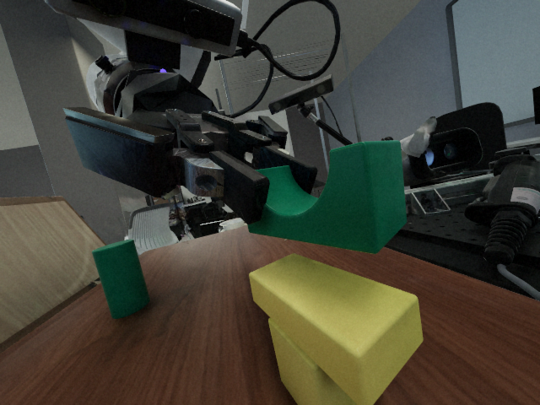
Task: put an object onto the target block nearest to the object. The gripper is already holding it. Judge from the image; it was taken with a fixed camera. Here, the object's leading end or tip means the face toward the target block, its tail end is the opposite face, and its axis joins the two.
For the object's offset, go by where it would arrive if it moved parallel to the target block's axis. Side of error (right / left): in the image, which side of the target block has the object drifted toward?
Right
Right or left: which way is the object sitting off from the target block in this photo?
right
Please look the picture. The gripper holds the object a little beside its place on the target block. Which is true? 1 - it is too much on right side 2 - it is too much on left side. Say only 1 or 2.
1
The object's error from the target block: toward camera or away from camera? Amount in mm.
Away from camera, 10.1 mm.
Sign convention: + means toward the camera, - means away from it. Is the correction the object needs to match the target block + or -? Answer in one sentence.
The correction is +.
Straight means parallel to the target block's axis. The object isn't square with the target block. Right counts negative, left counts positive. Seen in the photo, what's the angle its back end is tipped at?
-2°
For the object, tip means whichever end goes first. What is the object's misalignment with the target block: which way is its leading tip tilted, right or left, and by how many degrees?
Left, 2 degrees
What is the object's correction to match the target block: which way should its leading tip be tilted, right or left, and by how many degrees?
Right, 2 degrees
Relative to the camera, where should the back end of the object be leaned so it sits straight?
Away from the camera
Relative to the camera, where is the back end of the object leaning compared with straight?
Toward the camera
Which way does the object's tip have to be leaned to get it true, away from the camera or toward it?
Toward
